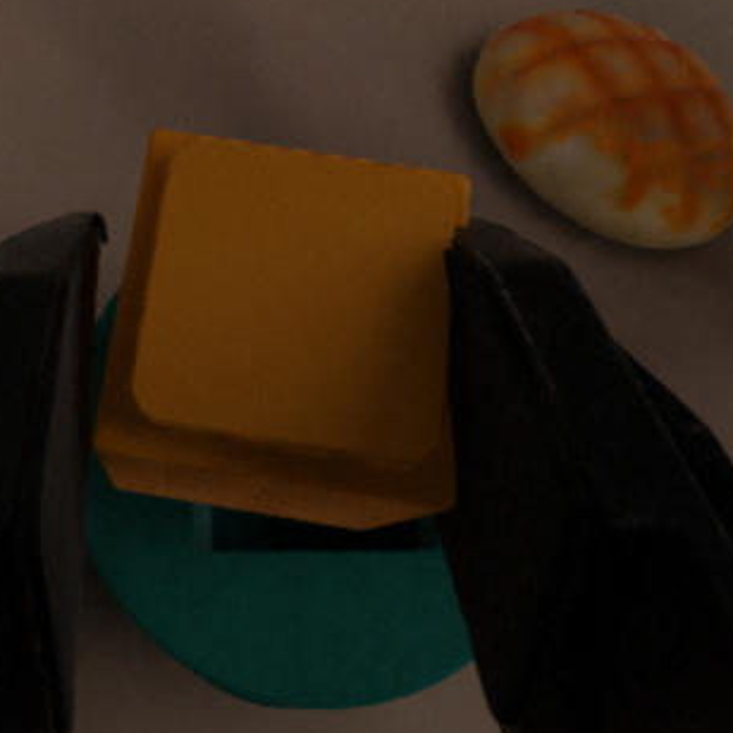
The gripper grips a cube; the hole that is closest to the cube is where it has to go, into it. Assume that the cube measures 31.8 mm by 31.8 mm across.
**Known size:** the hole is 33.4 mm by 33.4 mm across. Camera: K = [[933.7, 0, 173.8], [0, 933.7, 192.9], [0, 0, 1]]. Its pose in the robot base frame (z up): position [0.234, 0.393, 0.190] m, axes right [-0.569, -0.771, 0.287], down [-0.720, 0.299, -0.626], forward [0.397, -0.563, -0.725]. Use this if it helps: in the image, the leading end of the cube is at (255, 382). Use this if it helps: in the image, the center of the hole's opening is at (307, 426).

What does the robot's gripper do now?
Swing the cube's tail end 8.6° left, pivoting on its leading end. Roll it 9.2° counterclockwise, as seen from its tail end. Shift the cube 6 mm right and 3 mm down in the image. Then guide it straight in.
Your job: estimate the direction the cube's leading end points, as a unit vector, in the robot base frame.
[0.10, -0.40, -0.91]
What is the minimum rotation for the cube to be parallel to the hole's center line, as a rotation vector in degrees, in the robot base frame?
[-6, 5, -3]
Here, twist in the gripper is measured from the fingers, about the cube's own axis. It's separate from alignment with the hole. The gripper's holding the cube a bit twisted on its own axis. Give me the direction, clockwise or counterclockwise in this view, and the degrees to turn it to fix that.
Counterclockwise, 9.2°
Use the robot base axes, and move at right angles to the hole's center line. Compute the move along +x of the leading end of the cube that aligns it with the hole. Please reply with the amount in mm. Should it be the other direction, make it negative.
-6
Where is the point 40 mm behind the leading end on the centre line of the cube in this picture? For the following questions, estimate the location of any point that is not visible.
(294, 298)
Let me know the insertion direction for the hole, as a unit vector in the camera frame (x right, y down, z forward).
[0.14, 0.39, 0.91]
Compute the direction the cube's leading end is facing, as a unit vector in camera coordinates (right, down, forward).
[-0.01, 0.38, 0.93]
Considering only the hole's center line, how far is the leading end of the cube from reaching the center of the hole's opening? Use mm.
Unclear from nearly end-on: roughly 9 to 24 mm. A side view would help.
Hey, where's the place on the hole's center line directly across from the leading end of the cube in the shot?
(306, 406)
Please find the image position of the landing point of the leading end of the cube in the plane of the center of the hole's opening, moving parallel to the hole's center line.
(261, 405)
